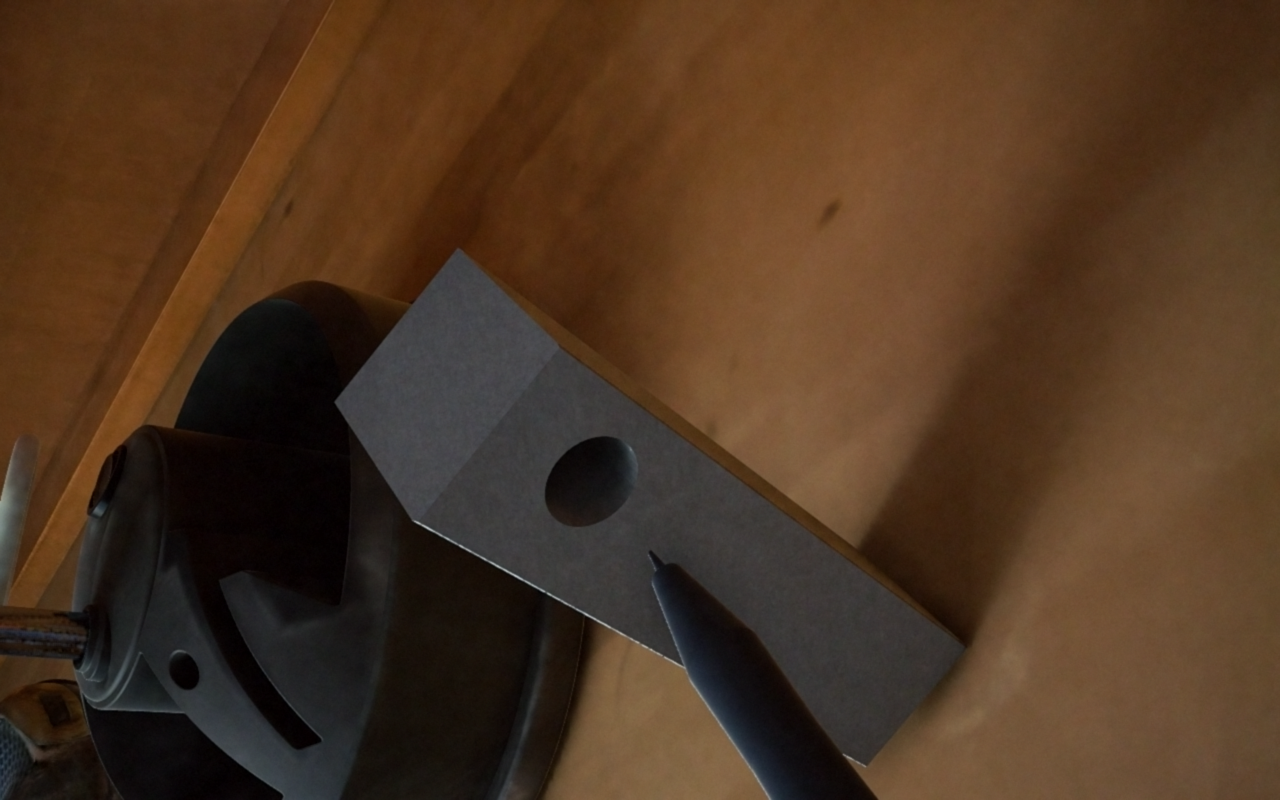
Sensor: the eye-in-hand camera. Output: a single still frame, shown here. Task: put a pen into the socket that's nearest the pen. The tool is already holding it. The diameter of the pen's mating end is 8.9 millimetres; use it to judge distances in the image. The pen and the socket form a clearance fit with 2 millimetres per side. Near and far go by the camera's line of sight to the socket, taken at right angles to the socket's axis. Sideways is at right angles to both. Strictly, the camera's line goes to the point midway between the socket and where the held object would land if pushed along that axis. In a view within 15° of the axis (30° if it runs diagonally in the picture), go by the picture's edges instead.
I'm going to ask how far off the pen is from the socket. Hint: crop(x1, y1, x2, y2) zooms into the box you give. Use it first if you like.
crop(460, 330, 820, 690)
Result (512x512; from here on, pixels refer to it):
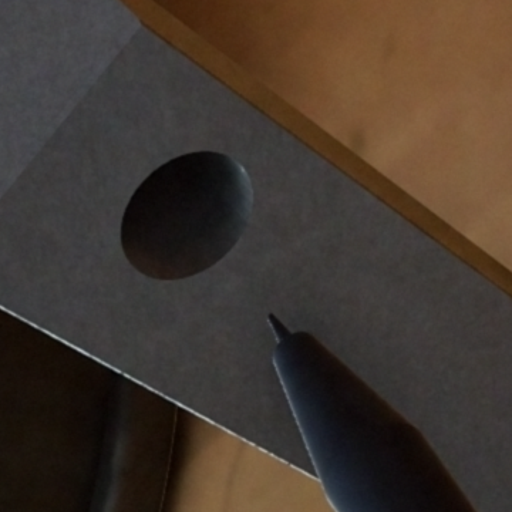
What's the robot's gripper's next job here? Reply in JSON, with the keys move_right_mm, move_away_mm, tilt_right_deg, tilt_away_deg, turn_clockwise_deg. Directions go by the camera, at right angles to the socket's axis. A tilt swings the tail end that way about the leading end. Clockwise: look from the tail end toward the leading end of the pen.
{"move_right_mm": 0.5, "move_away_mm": -5.3, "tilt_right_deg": 5, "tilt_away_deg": 0, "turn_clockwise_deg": 0}
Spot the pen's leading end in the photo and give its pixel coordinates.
[269, 314]
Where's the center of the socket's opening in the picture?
[187, 216]
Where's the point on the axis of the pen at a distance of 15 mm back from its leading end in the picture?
[347, 427]
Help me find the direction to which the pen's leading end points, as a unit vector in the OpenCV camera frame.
[-0.41, -0.50, 0.76]
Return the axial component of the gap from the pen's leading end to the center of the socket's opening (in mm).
10.5 mm
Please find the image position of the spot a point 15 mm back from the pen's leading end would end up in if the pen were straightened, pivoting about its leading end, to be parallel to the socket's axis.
[360, 415]
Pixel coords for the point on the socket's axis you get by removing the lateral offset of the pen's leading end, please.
[243, 277]
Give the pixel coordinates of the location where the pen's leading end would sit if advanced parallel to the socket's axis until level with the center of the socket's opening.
[213, 253]
